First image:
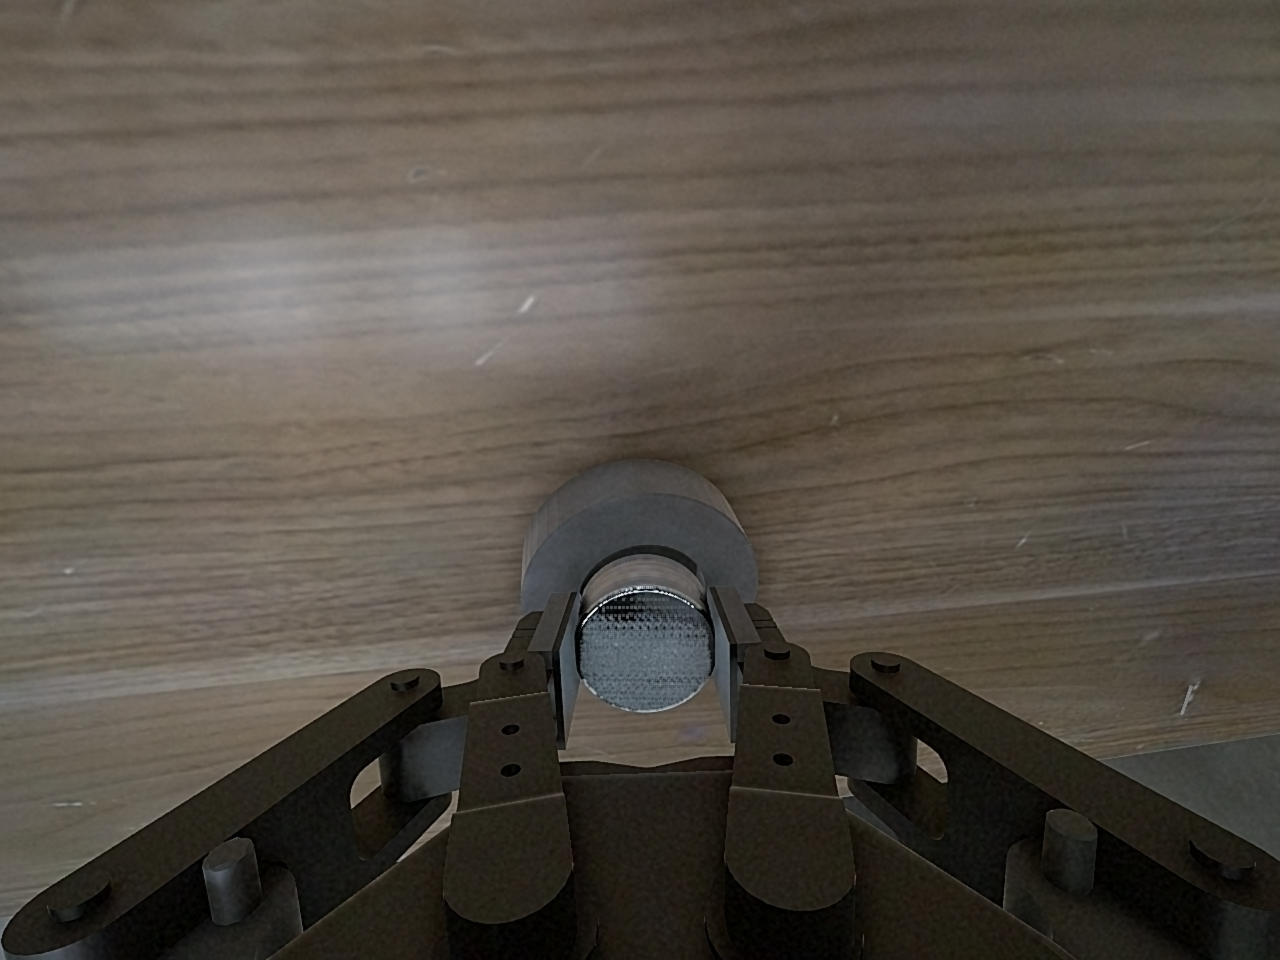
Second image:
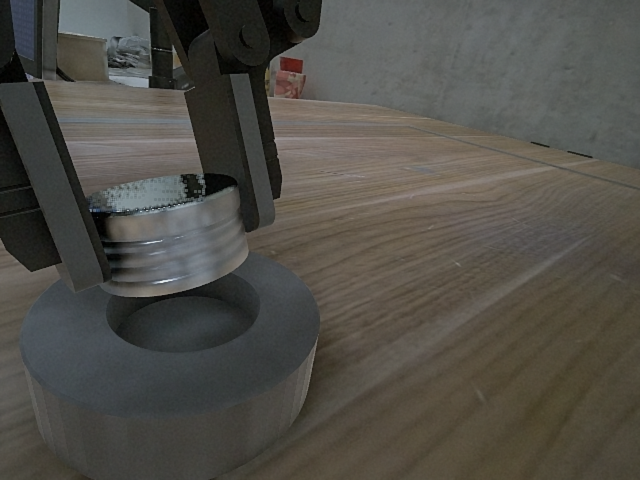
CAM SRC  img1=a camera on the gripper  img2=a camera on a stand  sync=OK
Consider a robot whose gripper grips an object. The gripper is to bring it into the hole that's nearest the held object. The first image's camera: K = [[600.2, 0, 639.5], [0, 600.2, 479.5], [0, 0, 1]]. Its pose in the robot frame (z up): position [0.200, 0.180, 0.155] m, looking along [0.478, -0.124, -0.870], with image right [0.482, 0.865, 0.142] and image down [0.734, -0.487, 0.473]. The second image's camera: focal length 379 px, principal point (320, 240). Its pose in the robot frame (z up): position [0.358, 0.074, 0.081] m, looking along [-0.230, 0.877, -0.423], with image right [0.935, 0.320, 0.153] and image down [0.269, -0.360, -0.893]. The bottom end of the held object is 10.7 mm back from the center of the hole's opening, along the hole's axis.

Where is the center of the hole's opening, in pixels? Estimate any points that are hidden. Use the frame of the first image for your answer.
(642, 598)

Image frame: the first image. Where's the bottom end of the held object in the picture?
(644, 614)

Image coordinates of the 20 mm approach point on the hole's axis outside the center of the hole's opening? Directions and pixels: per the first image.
(653, 647)

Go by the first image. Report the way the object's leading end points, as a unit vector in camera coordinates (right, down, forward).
[-0.01, -0.29, 0.96]

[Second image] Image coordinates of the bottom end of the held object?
(177, 261)

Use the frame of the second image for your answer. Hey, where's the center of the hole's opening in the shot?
(188, 302)

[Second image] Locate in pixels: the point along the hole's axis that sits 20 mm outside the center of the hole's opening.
(188, 232)

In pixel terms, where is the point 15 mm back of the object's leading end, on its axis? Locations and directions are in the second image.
(163, 203)

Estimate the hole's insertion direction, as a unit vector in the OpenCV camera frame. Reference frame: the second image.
[-0.15, 0.89, 0.42]

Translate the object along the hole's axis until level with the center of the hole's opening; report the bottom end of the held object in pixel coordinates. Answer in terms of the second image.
(177, 296)

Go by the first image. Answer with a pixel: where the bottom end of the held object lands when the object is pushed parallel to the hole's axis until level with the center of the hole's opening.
(638, 589)

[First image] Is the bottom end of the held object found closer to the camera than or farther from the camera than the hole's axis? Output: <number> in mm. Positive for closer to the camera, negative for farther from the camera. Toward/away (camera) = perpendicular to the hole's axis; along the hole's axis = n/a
+3.5

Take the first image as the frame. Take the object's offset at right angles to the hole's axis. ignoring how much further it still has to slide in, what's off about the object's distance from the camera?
it's too close

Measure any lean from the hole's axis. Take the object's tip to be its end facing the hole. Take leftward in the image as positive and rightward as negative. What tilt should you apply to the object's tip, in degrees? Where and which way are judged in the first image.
5°

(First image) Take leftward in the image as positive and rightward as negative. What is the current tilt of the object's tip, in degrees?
-5°

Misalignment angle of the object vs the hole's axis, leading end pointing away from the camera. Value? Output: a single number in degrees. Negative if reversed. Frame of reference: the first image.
+13

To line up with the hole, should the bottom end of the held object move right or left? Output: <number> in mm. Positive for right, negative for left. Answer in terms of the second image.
+2.5

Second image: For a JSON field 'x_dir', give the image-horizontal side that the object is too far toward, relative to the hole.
left
